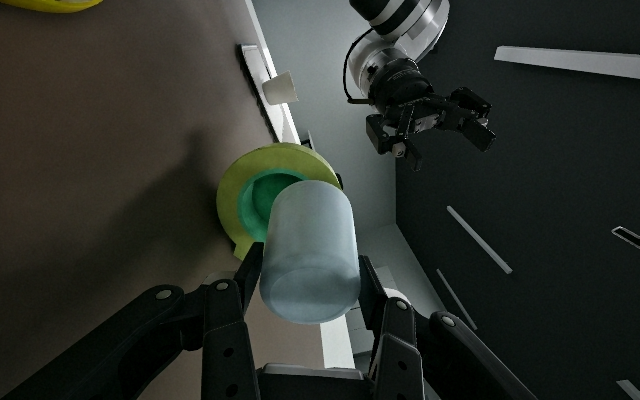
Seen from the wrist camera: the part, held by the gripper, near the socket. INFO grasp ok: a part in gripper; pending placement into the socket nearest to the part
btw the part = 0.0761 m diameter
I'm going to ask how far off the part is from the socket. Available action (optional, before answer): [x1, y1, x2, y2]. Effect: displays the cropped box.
[160, 70, 430, 340]
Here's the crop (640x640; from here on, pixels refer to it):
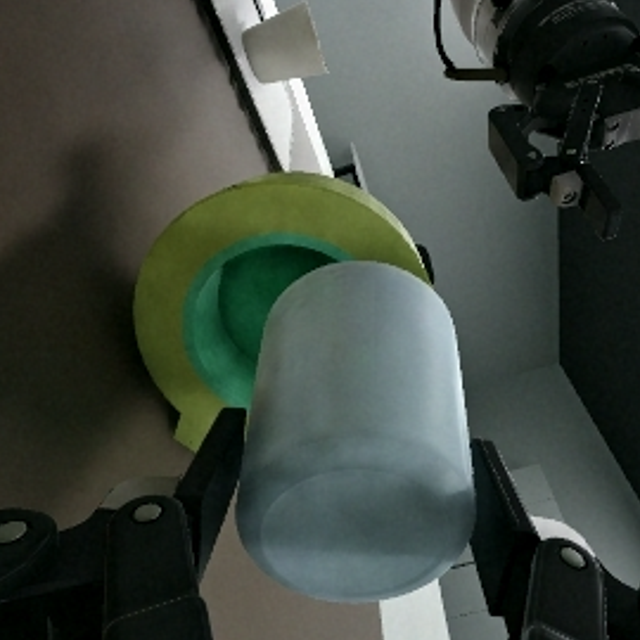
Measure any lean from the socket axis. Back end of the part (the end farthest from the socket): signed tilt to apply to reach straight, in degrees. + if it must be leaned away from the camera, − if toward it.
-5°
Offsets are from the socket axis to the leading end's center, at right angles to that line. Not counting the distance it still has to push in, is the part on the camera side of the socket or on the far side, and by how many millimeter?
On the camera side, 7.2 mm.
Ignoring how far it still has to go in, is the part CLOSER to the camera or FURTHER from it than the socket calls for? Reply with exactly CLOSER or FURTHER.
CLOSER
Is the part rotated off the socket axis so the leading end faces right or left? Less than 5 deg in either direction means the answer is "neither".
neither
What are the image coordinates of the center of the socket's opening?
(288, 336)
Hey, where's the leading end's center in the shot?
(359, 350)
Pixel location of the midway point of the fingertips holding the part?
(357, 441)
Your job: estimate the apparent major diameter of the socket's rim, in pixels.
191 px
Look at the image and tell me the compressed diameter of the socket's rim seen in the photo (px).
169 px
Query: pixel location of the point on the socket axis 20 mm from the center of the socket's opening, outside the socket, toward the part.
(280, 359)
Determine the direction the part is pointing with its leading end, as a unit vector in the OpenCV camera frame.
[-0.03, -0.44, 0.90]
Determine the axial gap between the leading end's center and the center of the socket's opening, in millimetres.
15.0 mm
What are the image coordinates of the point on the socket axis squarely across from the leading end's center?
(282, 353)
